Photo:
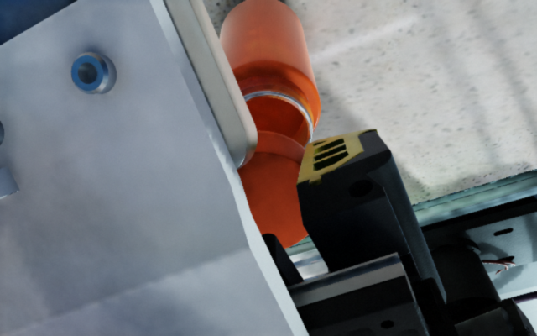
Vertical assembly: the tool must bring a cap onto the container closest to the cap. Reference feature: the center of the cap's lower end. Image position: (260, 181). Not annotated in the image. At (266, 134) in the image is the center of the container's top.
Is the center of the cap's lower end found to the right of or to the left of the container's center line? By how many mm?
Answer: 3.1 mm left
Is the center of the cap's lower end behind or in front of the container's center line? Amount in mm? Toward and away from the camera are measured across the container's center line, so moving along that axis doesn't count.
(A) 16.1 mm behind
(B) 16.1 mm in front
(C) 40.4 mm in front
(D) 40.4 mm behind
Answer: A
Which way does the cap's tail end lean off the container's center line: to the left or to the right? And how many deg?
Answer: 2° left
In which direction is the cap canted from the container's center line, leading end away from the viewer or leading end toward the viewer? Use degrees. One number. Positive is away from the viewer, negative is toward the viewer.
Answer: 8
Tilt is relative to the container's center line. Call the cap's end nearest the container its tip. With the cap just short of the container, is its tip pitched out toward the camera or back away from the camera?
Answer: Back away from the camera
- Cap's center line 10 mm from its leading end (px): (260, 194)
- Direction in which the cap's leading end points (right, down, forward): [0.00, -0.52, 0.85]
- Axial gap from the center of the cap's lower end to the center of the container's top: 12.7 mm
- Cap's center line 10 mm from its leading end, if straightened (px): (260, 197)
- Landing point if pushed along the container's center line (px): (260, 163)
